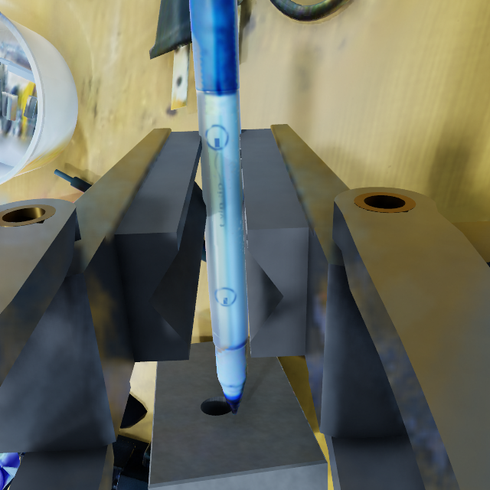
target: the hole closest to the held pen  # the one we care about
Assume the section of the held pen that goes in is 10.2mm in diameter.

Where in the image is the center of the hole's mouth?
(217, 405)
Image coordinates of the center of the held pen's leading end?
(234, 414)
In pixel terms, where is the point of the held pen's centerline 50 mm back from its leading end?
(227, 271)
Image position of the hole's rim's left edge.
(200, 407)
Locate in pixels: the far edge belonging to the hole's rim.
(217, 396)
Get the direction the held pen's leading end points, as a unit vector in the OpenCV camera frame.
[0.03, 0.90, 0.43]
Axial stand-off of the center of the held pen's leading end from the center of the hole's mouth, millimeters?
1.7 mm
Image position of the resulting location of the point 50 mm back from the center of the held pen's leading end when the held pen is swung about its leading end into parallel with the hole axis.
(226, 257)
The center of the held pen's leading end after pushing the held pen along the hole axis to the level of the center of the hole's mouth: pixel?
(234, 419)
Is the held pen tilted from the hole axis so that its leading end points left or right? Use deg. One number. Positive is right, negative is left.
0
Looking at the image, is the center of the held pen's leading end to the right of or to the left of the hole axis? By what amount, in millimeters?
Right, 5.2 mm
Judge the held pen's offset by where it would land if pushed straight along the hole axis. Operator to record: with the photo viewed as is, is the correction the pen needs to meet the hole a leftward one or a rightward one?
Leftward
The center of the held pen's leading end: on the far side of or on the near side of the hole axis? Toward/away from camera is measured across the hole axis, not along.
Near side
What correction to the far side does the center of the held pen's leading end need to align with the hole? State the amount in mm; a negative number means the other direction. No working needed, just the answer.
+8.4
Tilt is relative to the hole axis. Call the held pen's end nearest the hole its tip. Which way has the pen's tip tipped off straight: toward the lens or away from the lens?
Away from the lens, by 12°.
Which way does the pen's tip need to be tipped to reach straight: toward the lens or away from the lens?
Toward the lens, by 12°.
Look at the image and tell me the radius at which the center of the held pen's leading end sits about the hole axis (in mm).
9.9 mm
